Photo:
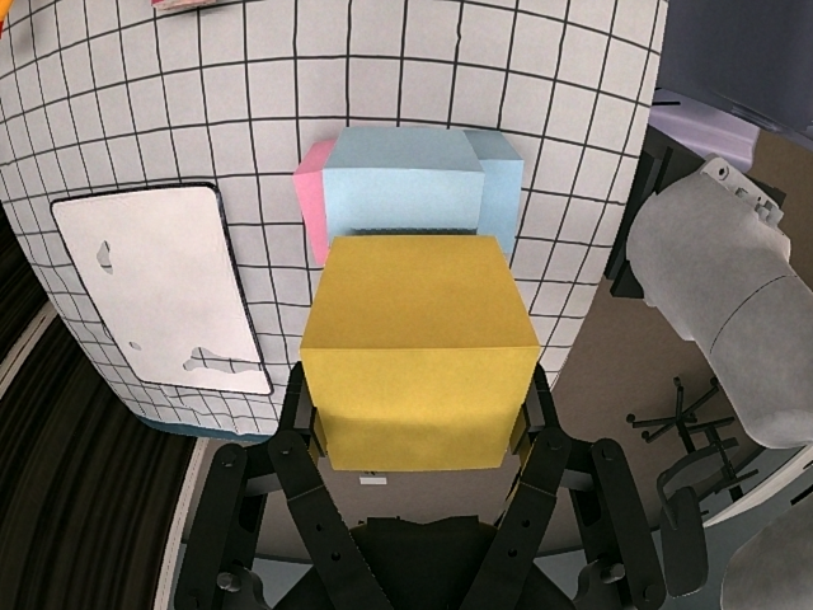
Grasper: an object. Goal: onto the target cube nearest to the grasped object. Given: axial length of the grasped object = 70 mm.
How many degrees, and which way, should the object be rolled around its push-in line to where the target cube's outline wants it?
2.2° clockwise.
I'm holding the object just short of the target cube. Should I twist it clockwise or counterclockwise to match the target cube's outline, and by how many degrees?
Clockwise, 2.2 degrees.
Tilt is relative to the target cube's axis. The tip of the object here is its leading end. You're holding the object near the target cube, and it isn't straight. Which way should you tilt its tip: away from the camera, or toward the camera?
toward
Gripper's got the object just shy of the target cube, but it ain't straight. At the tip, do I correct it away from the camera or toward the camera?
Toward
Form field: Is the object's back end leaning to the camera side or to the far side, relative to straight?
The back end leans 4.1° to the camera side.
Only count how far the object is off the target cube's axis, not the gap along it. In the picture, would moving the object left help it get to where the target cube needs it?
Yes
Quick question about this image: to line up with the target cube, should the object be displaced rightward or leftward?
It should be displaced leftward.
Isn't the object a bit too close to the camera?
No
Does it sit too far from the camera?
Yes.
